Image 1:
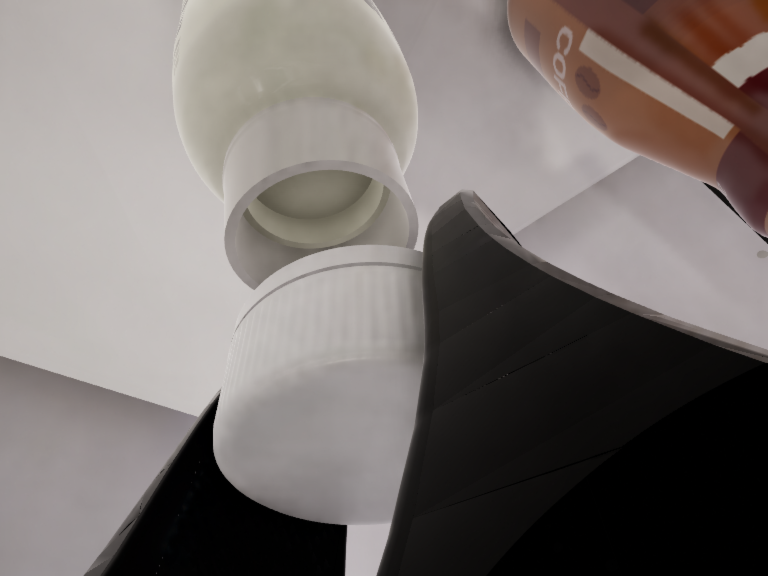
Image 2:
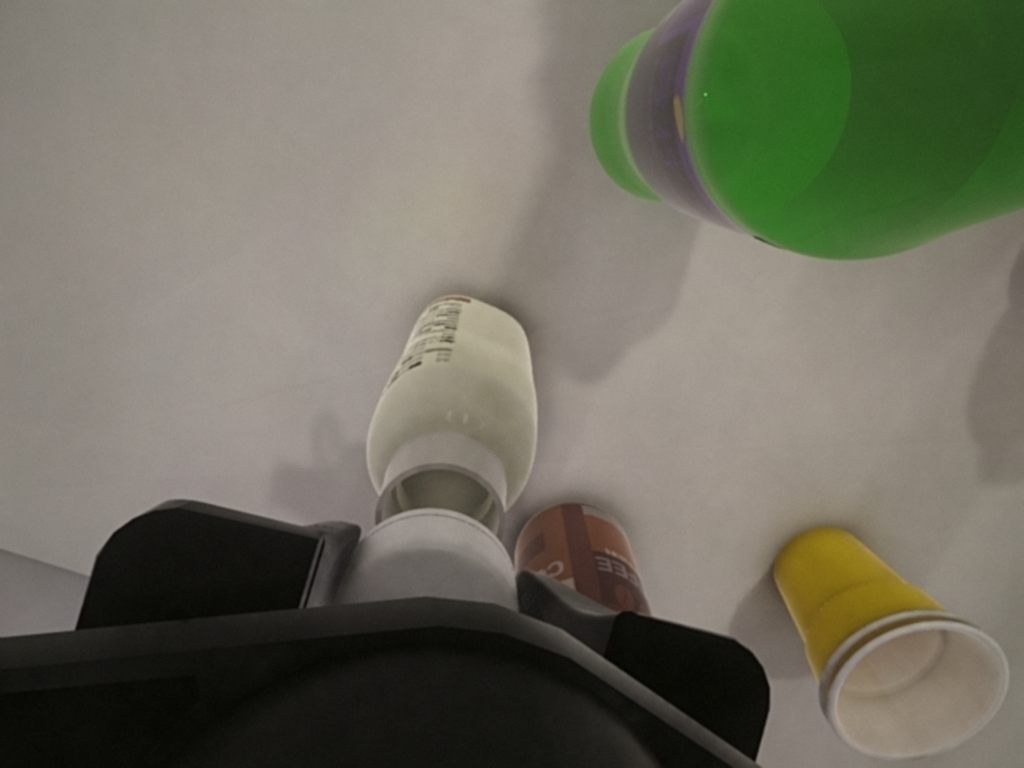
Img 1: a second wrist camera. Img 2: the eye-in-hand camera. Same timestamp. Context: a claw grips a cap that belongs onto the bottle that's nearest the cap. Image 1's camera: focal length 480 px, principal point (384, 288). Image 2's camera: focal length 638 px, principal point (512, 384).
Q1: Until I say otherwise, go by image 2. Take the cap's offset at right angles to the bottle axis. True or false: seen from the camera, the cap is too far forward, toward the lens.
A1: False

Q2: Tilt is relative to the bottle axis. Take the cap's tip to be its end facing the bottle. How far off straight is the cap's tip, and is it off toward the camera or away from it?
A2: 12°, away from the camera
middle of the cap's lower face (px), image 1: (368, 351)
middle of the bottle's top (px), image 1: (325, 243)
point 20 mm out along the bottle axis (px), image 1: (342, 335)
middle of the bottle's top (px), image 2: (440, 521)
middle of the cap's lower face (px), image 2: (430, 590)
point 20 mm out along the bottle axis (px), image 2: (432, 569)
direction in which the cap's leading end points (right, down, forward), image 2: [-0.07, -0.16, 0.98]
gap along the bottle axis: 22 mm
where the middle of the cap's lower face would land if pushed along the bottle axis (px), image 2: (438, 535)
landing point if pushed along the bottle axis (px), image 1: (345, 252)
